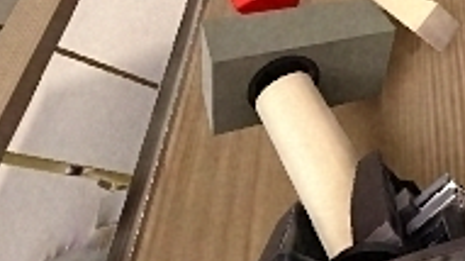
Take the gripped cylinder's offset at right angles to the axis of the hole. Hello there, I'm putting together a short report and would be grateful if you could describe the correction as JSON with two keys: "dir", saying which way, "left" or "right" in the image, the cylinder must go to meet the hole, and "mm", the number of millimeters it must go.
{"dir": "right", "mm": 2.0}
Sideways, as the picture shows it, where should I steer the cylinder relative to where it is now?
Further right
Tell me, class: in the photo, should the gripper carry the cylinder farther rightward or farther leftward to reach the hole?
It should carry it farther rightward.
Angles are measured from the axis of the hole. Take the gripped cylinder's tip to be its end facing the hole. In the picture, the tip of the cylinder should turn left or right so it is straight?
right
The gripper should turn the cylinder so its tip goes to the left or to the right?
So the tip goes to the right.
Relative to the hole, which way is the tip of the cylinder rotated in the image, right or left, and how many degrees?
Left, 5 degrees
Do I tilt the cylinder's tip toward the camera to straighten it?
No.
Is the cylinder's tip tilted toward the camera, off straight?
Yes.
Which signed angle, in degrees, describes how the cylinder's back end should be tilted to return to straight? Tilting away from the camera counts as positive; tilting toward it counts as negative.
-15°
